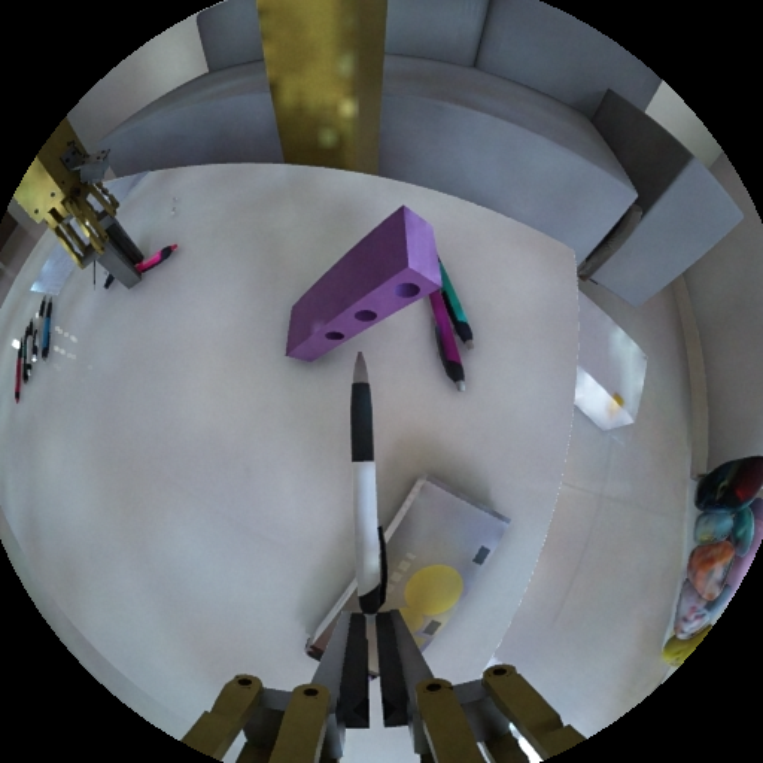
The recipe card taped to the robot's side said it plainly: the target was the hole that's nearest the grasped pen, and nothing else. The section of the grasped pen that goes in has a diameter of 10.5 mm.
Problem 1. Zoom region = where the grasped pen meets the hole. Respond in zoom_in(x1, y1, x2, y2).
zoom_in(260, 270, 440, 450)
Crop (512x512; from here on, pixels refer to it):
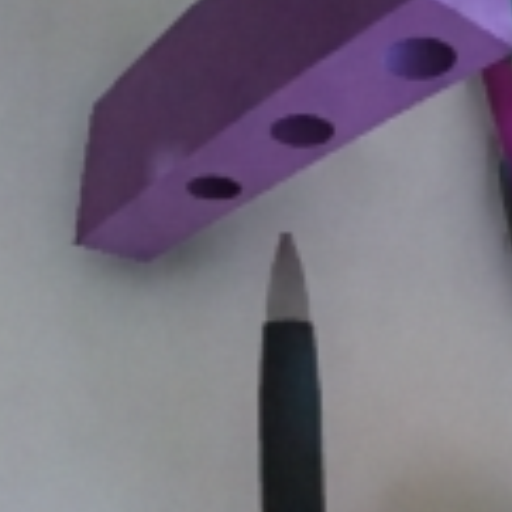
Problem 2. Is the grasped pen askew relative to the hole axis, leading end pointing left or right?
Left
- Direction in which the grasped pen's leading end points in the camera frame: [-0.04, -0.95, 0.30]
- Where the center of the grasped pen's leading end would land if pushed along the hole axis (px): (288, 144)
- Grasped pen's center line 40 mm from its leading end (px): (291, 456)
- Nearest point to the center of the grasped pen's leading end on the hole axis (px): (300, 223)
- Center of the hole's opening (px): (301, 131)
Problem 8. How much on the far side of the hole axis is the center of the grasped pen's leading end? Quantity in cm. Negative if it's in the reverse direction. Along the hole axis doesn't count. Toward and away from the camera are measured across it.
+0.5
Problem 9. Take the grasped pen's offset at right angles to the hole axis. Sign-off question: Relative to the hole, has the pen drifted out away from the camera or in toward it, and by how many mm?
Out away from the camera, 5 mm
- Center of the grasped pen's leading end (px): (286, 234)
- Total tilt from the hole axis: 2°
